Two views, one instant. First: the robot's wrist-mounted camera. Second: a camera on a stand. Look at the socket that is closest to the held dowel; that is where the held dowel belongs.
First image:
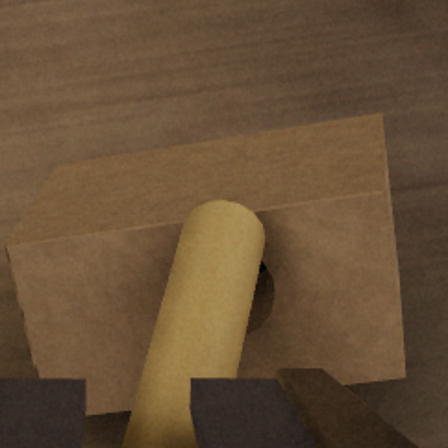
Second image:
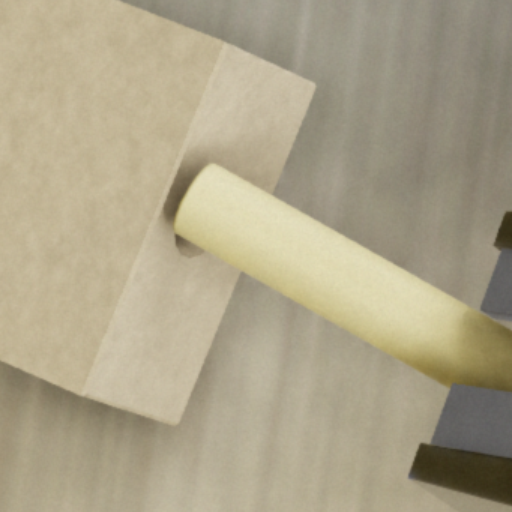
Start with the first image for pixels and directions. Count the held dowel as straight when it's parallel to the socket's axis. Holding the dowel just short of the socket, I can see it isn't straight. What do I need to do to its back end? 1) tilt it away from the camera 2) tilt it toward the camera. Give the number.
2
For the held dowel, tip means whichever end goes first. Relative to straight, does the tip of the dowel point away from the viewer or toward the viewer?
toward
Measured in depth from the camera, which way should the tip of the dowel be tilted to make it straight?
Away from the camera
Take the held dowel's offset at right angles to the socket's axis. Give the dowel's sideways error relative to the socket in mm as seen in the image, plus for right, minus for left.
-2 mm
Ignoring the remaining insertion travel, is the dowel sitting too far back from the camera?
No.
